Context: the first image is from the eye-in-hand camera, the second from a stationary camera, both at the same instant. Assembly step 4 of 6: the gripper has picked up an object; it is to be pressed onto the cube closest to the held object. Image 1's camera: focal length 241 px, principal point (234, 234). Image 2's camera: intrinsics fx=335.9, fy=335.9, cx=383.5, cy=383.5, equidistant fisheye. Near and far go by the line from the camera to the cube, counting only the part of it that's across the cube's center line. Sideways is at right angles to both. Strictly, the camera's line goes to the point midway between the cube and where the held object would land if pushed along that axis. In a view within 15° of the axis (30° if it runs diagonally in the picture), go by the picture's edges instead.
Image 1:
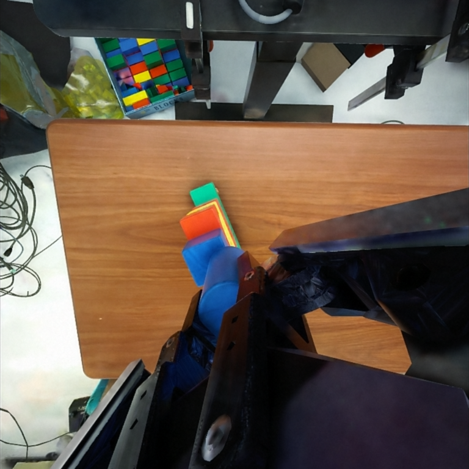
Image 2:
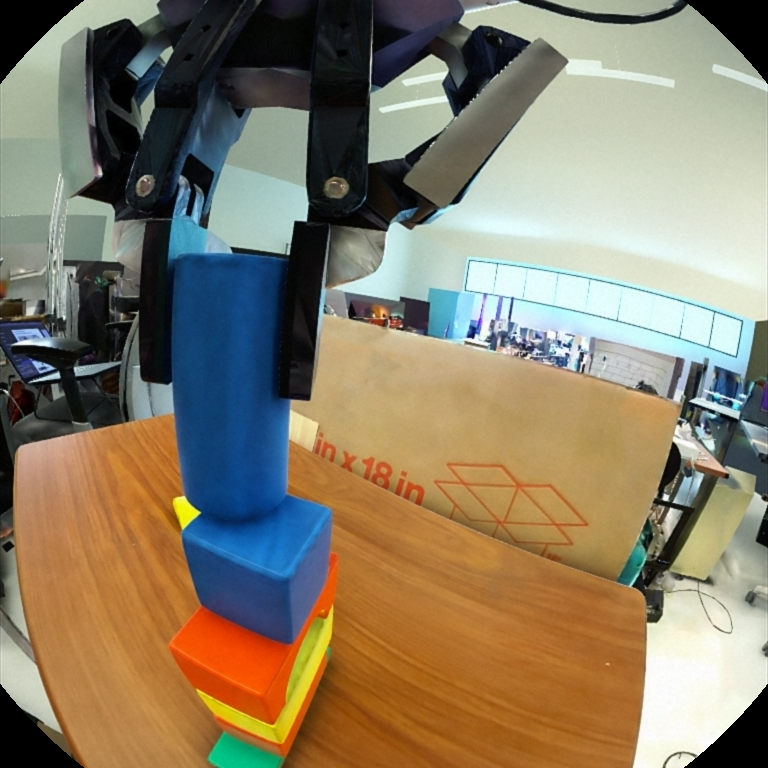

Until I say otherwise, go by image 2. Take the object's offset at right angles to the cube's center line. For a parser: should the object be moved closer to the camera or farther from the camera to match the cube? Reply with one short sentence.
It should be moved closer to the camera.
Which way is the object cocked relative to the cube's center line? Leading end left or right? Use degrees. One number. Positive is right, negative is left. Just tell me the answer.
0.1
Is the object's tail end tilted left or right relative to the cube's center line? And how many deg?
Left, 0.1°
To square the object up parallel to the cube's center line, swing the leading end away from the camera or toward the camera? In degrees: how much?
Toward, 1.4°
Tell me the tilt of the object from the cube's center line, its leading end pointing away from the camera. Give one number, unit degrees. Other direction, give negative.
1.4
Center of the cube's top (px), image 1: (208, 262)
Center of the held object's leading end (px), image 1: (230, 266)
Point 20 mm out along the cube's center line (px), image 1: (206, 273)
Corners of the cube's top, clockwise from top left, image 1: (179, 251), (220, 235), (236, 272), (197, 288)
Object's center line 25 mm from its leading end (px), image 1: (230, 280)
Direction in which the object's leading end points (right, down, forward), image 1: [-0.02, -0.21, 0.98]
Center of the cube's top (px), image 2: (258, 519)
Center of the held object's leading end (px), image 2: (235, 486)
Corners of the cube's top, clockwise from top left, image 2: (176, 530), (241, 476), (334, 505), (287, 580)
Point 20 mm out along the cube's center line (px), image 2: (255, 449)
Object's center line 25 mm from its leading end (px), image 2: (231, 403)
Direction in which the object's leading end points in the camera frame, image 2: [-0.14, 0.95, 0.28]
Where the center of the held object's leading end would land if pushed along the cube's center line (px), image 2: (235, 488)
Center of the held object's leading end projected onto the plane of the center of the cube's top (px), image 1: (230, 266)
